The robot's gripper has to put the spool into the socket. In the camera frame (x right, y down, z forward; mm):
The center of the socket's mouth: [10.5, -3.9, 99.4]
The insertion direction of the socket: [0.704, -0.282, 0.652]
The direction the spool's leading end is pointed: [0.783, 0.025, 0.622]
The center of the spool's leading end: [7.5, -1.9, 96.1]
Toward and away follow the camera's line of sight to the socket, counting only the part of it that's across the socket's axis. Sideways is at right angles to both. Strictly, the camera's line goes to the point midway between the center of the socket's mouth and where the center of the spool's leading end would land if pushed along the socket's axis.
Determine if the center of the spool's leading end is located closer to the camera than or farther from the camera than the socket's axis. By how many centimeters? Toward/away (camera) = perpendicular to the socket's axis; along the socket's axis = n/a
0.0 cm

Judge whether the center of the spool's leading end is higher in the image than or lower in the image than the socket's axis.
lower

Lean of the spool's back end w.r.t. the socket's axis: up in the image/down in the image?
up
